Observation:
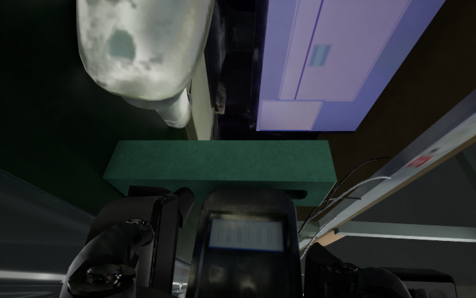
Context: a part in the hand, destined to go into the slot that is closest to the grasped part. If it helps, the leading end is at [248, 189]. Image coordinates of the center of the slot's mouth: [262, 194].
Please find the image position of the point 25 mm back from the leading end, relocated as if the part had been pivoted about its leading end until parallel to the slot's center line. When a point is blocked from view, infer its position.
[247, 232]
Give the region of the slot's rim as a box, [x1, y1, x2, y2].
[216, 188, 309, 199]
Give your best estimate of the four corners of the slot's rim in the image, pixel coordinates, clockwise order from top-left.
[216, 188], [309, 190], [304, 199], [220, 198]
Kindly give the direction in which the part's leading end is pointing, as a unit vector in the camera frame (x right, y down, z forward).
[0.07, -0.81, 0.58]
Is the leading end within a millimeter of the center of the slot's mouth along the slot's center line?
yes
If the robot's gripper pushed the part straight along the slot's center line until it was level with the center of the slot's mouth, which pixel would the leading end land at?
[248, 188]
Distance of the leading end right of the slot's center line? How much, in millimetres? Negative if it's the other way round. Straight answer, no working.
-8.3
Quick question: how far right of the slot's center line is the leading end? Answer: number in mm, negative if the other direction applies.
-8.3
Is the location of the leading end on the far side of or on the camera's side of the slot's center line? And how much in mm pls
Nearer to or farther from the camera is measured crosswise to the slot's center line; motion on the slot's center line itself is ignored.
9.2 mm to the camera's side
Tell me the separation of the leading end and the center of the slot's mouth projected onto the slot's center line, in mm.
0.8
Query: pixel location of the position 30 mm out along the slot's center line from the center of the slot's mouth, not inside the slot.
[262, 244]
